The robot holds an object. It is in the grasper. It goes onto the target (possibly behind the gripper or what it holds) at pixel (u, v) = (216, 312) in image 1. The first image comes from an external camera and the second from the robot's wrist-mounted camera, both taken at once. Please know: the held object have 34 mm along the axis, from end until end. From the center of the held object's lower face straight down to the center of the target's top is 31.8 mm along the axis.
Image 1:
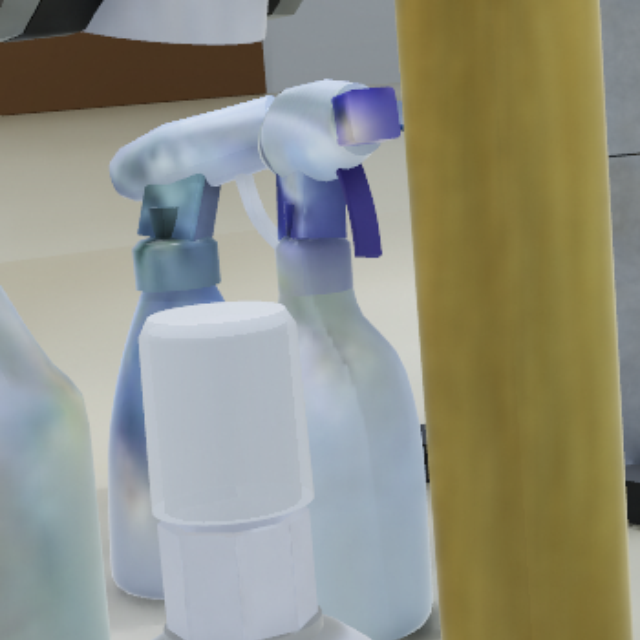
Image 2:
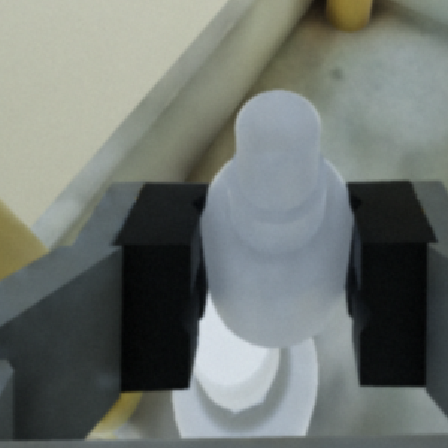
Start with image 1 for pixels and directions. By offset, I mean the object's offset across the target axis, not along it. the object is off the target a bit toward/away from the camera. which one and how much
toward, 9.2 mm

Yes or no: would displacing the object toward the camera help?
No

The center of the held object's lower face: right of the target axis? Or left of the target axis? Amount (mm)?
left, 3.2 mm

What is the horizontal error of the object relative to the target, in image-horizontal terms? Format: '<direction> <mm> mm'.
left 3.2 mm

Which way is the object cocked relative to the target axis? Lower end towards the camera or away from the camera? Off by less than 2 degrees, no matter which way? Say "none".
away

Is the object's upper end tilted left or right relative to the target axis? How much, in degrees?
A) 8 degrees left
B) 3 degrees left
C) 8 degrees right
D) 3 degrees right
C

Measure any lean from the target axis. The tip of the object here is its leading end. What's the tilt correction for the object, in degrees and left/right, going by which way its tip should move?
8° right
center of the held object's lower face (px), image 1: [159, 27]
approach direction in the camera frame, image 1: [0.06, 0.98, 0.17]
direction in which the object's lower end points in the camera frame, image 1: [-0.11, 0.96, 0.27]
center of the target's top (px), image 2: [231, 331]
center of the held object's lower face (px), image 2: [277, 261]
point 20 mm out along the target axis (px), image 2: [223, 306]
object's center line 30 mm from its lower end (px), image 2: [278, 140]
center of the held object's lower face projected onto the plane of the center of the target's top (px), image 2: [279, 309]
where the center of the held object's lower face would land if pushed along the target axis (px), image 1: [187, 328]

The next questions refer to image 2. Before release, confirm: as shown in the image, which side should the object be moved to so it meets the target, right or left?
Left

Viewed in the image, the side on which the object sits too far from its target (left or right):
Right
